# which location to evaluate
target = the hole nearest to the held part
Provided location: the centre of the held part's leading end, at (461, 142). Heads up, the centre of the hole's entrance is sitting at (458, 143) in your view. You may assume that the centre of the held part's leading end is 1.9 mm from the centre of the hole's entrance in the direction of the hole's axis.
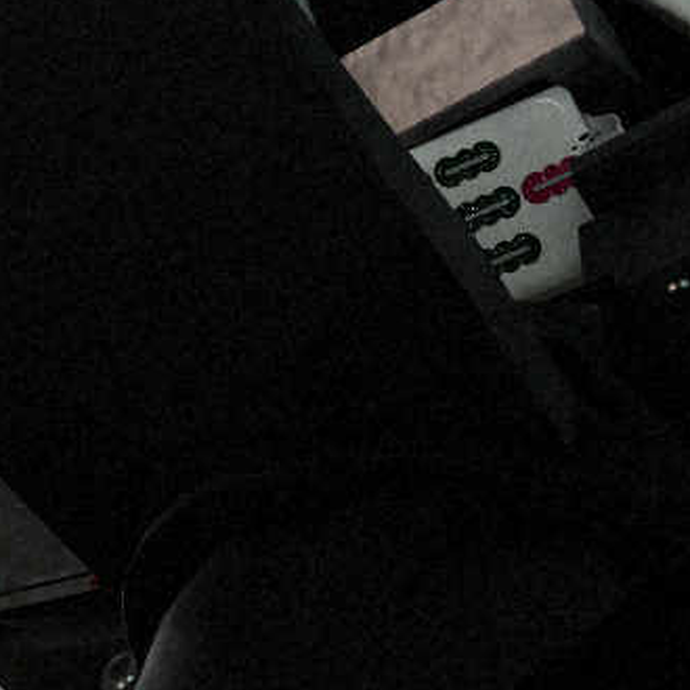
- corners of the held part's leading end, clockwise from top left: (341, 175), (562, 78), (570, 111), (371, 198)
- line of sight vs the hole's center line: 72°
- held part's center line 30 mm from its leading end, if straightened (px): (523, 286)
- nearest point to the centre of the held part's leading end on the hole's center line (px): (462, 151)
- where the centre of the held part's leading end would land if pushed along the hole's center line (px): (457, 133)
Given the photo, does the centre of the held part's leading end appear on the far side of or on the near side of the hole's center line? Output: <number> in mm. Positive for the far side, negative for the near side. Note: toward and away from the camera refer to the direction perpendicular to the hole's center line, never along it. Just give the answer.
-5.5
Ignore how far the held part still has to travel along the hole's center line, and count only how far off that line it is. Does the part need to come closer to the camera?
No.
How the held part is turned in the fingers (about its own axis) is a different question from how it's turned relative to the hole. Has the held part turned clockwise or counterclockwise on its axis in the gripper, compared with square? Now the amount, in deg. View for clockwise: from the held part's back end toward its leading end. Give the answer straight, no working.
clockwise, 12°
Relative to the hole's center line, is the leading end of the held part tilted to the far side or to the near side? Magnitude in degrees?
near side, 1°
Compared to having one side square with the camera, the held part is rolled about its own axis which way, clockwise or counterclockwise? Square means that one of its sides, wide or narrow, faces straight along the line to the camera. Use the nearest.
counterclockwise
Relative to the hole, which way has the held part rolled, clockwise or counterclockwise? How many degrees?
clockwise, 13°
